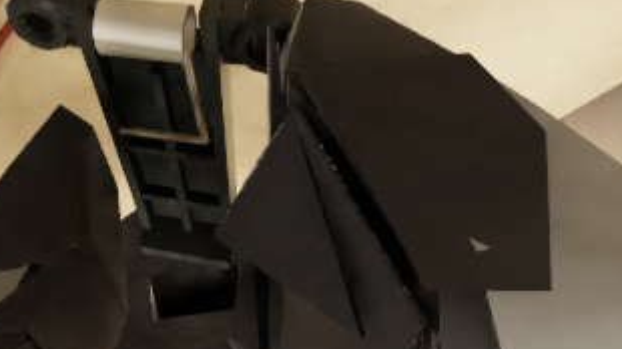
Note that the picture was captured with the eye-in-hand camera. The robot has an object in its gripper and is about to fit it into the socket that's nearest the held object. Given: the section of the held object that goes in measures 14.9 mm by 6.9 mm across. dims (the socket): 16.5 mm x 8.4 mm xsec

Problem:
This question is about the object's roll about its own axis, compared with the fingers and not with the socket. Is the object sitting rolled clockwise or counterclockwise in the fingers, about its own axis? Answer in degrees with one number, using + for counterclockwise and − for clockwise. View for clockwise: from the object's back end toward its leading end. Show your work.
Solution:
Across its leading end, its midline runs from (147, 234) to (235, 250)
Square in the fingers, that would run from (145, 245) to (236, 239)
So it's rolled about 15° clockwise
Answer: -15
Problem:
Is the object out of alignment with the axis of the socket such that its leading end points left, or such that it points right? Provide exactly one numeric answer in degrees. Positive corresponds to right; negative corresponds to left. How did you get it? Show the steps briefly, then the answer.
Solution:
Leading end at (190, 242)
30 mm back along its center line: (166, 128)
If it were straight, that would be at (182, 123)
The difference has a component of 16.0 px left
At about 8.29 px/mm, that's 16.0 / 8.29 = 1.9 mm
Its back end leans asin(1.9 / 30) = 4° that way, so its leading end points right
Answer: 4
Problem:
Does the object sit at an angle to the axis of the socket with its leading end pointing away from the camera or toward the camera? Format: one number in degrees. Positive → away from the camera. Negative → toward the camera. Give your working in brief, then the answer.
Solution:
If it were straight, the object would be seen about 28° from end-on
It's seen about 28° from end-on
Its back end leans 28 - 28 = 0°
Answer: 0
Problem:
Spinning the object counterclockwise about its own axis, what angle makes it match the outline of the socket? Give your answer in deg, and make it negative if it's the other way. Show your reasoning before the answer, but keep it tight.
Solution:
Across its leading end, its midline runs from (147, 234) to (235, 250)
Matched to the socket, that would run from (145, 249) to (235, 235)
So it's rolled about 21° clockwise
Answer: 21
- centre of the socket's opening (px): (197, 290)
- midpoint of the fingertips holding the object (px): (172, 141)
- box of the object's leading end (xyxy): [141, 217, 239, 269]
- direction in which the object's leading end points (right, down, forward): [0.09, 0.56, 0.82]
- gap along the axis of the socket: 11.8 mm
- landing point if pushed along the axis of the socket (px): (192, 273)
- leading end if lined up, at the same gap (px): (195, 260)
